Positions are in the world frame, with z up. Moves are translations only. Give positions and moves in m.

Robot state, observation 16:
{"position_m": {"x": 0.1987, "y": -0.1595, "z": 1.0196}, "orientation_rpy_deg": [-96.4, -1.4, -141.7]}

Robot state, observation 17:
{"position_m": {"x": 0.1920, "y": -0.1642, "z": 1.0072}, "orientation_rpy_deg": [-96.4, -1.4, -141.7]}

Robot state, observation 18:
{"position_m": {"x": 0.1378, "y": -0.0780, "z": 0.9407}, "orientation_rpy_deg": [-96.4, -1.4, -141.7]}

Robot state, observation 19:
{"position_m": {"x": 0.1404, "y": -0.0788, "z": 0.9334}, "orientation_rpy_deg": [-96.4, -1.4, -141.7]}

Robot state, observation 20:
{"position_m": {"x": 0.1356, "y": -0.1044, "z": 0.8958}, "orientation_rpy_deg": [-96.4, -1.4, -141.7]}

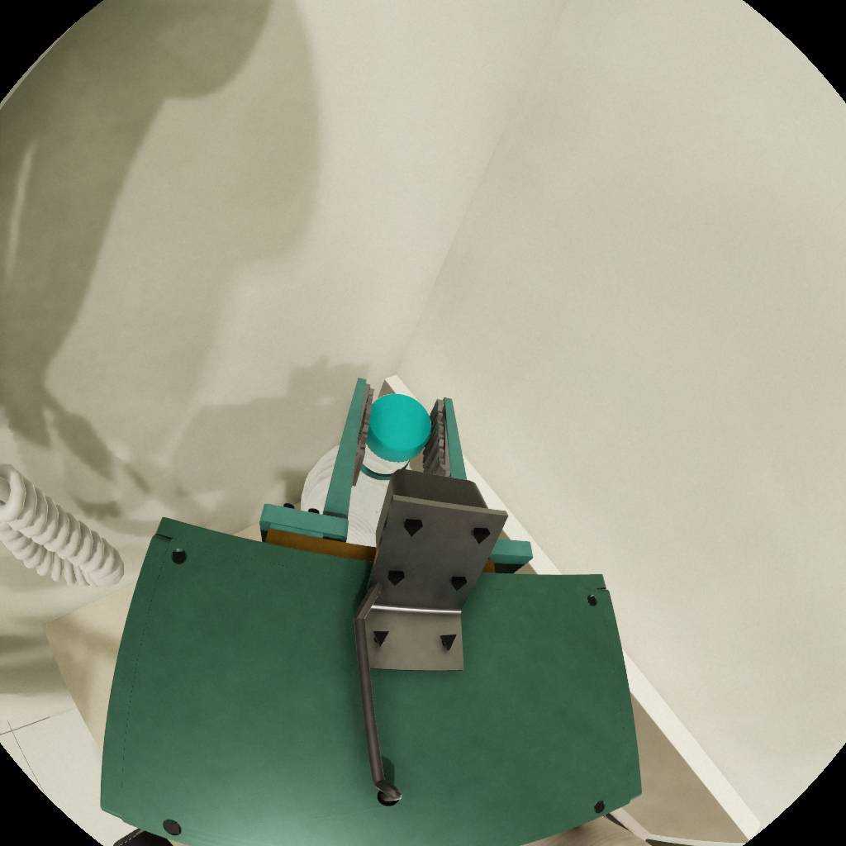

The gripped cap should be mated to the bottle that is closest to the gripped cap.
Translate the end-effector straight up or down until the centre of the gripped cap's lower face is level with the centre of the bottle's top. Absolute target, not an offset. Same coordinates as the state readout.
{"x": 0.1356, "y": -0.1044, "z": 0.8923}
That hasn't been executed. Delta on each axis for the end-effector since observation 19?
{"x": -0.0048, "y": -0.0256, "z": -0.0376}
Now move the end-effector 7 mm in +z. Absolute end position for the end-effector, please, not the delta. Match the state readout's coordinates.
{"x": 0.1356, "y": -0.1044, "z": 0.9028}
